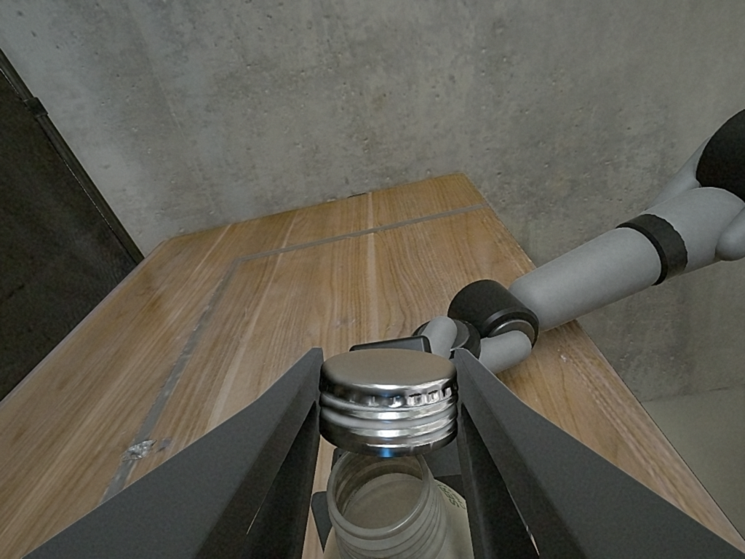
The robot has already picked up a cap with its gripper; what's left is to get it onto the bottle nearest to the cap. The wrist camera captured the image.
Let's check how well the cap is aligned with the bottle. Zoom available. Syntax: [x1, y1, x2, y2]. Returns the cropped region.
[290, 269, 580, 559]
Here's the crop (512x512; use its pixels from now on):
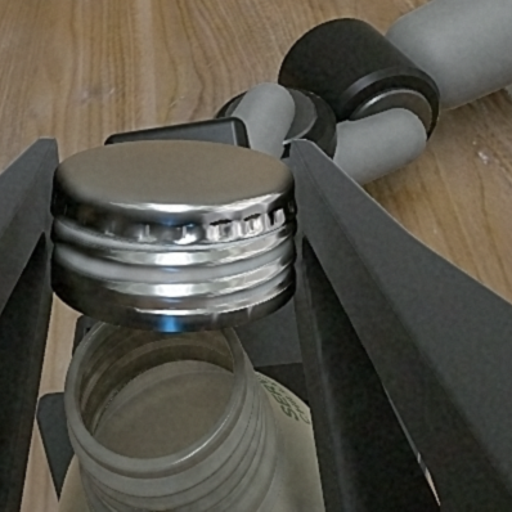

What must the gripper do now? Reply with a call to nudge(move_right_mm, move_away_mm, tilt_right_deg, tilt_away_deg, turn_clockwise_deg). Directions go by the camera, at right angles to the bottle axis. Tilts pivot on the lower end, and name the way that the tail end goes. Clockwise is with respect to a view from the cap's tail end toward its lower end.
nudge(-8.4, 3.0, -18, -24, 0)

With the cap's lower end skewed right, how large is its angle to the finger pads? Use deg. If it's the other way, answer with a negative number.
0
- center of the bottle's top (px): (152,372)
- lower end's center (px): (172,271)
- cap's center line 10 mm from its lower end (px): (172,209)
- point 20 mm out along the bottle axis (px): (126,299)
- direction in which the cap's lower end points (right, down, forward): [0.00, 1.00, 0.06]
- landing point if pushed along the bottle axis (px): (202,369)
